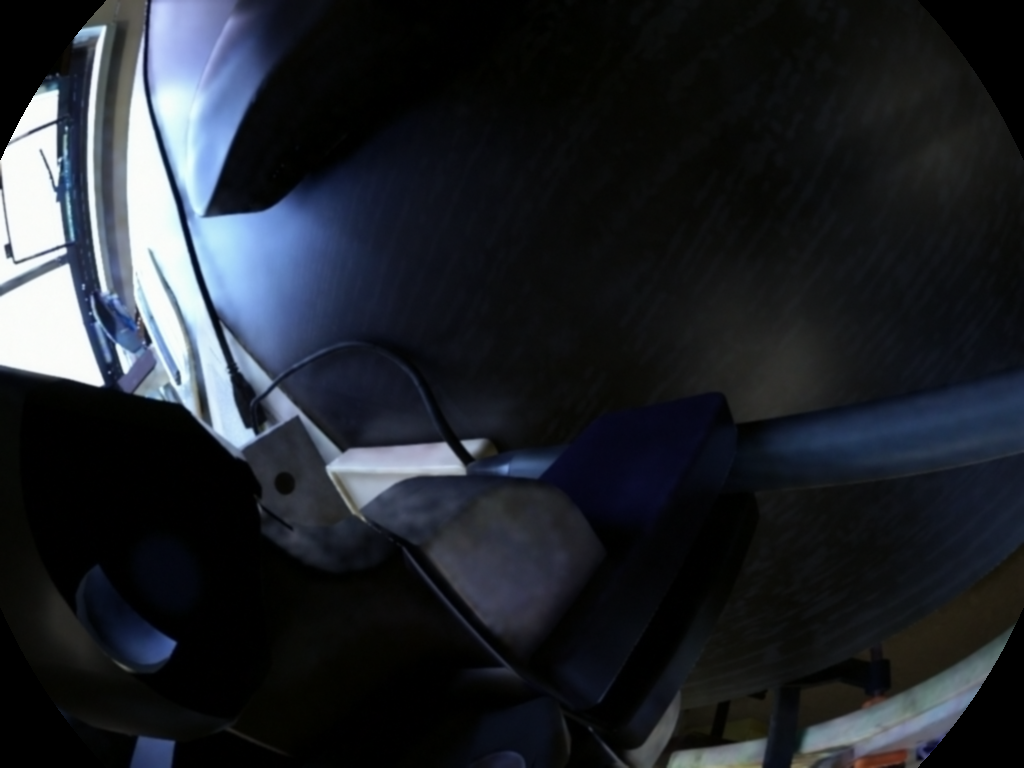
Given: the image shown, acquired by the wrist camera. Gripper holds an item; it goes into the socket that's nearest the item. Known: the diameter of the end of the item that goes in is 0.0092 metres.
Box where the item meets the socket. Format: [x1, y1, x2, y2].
[160, 190, 610, 640]
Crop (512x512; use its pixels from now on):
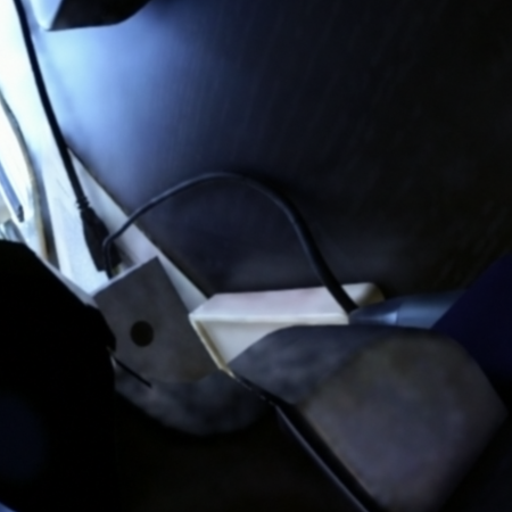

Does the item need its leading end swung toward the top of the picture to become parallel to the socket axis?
no

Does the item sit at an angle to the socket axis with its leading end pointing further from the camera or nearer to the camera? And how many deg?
15° further

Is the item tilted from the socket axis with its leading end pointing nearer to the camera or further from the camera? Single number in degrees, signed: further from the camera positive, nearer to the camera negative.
15
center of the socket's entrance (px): (142, 333)
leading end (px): (355, 319)
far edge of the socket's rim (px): (153, 333)
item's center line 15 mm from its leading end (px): (395, 319)
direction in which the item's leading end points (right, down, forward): [-0.60, 0.19, 0.78]
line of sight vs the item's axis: 31°
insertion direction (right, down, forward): [-0.79, 0.22, 0.58]
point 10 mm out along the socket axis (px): (148, 333)
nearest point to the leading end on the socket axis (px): (356, 321)
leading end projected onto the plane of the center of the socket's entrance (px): (141, 332)
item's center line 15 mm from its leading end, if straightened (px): (409, 314)
